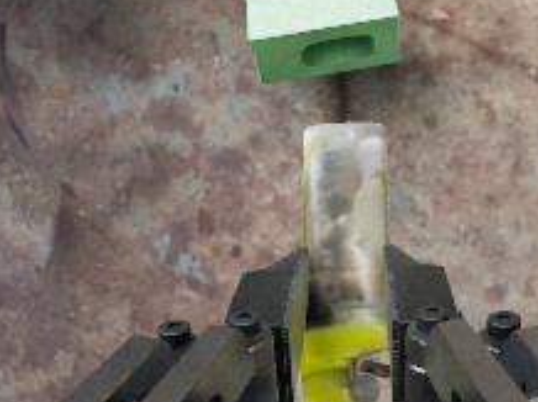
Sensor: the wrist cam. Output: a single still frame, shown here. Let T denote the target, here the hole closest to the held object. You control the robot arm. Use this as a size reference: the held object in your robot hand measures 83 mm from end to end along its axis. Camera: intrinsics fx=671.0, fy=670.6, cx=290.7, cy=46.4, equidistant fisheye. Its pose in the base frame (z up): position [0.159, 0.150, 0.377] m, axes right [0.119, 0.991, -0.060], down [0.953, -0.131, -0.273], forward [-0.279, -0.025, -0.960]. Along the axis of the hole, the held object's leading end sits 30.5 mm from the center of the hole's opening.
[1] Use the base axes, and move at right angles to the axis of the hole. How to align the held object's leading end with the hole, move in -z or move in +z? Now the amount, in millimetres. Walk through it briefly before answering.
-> Move right ≈ 2.5 mm, along [-0.02, 1.00, 0.05]
Move away from the camera ≈ -0.2 mm, along [0.41, 0.05, -0.91]
z: 2.5 × 0.05 + -0.2 × -0.91 = 0.3 mm
So: 0.3 mm +z

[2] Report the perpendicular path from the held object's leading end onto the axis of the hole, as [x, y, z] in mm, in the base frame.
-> [-0.2, 2.5, 0.3]

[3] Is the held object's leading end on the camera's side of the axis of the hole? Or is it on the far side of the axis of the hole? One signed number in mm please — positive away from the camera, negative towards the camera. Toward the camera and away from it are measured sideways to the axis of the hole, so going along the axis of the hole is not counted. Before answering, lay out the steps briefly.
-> Leading end at (343, 130), hole at (338, 51)
Gap along the axis ≈ 30.5 mm
Pushed straight in, it lands at (331, 53)
Its miss has a component of 0.5 px away from the camera
Scale that way ≈ 1.93 px/mm
Offset = 0.5 / 1.93 = 0.3 mm
So: 0.3

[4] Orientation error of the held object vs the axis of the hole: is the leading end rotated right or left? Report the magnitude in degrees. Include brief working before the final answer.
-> Leading end at (343, 130)
50 mm back along its center line: (348, 291)
If it were straight, that would be at (367, 286)
The difference has a component of 19.6 px left
At about 3.77 px/mm, that's 19.6 / 3.77 = 5.2 mm
Its tail end leans asin(5.2 / 50) = 6° that way, so its leading end points right
So: 6° right

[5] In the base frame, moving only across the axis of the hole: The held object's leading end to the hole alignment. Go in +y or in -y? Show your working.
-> Move right ≈ 2.5 mm, along [-0.02, 1.00, 0.05]
Move away from the camera ≈ -0.2 mm, along [0.41, 0.05, -0.91]
y: 2.5 × 1.0 + -0.2 × 0.05 = 2.5 mm
So: +y

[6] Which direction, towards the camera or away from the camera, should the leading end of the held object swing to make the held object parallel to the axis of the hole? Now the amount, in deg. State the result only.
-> 3° away

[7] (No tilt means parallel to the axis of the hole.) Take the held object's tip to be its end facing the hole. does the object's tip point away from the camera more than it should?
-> no

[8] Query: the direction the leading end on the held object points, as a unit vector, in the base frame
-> [-0.93, 0.10, -0.35]

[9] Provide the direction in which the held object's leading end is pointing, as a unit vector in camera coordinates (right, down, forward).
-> [0.01, -0.81, 0.59]

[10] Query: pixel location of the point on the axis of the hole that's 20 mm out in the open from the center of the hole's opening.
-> (347, 100)
